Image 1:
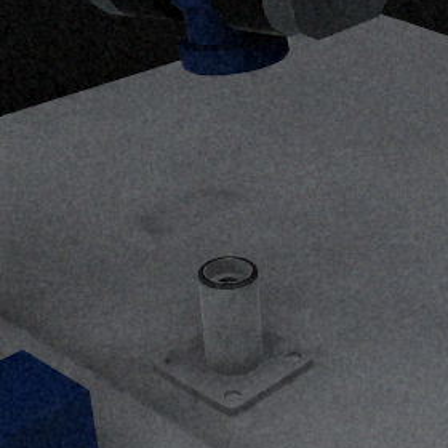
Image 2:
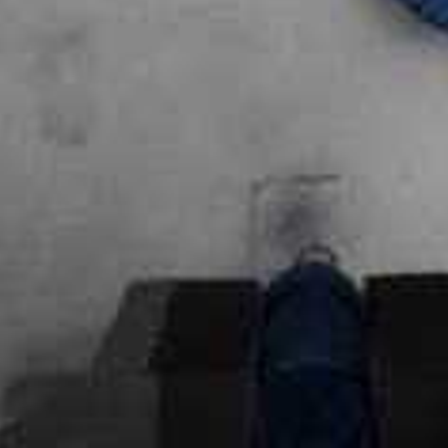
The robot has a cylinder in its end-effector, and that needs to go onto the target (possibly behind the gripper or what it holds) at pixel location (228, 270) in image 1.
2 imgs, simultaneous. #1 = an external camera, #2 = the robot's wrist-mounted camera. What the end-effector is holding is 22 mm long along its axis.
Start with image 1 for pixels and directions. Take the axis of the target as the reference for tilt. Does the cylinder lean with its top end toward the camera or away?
away
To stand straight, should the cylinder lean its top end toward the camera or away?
toward
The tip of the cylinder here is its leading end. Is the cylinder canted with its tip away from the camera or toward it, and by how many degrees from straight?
Tip toward the camera, 6°
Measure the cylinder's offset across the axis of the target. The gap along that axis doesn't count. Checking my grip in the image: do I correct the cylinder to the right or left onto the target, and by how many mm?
Left, 2.9 mm
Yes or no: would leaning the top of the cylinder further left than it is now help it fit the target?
no
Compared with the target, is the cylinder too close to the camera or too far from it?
Too far
